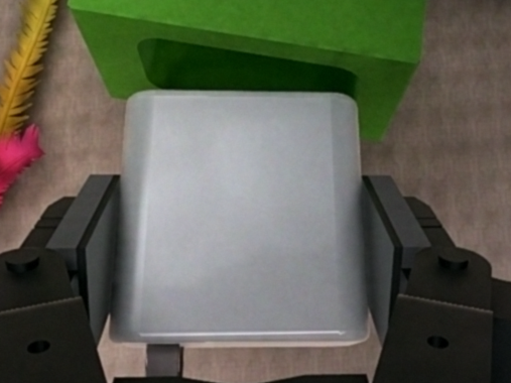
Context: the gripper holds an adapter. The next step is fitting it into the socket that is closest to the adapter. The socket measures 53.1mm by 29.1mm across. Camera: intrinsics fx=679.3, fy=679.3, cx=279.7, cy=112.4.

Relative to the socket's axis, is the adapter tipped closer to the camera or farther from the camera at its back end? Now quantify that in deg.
Farther, 1 deg

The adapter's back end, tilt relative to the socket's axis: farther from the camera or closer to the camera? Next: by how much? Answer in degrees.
Farther, 1 deg

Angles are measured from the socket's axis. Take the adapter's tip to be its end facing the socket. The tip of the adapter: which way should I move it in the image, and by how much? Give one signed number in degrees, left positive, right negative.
-10°

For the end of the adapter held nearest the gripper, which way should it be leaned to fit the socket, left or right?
left

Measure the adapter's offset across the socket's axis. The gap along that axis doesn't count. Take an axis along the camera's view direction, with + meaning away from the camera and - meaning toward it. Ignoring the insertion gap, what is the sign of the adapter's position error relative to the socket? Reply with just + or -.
-

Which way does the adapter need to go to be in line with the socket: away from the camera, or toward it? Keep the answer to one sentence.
It needs to go away from the camera.

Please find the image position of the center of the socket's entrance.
(248, 81)

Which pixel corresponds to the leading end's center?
(242, 111)

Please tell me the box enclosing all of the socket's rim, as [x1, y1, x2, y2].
[132, 34, 365, 121]

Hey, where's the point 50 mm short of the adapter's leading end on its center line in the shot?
(240, 336)

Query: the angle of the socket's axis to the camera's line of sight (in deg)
65 deg

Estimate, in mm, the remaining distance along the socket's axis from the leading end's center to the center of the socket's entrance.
10 mm

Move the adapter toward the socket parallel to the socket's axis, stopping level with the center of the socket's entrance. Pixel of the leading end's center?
(249, 75)

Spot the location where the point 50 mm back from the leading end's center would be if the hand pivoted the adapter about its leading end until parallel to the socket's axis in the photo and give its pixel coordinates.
(198, 331)
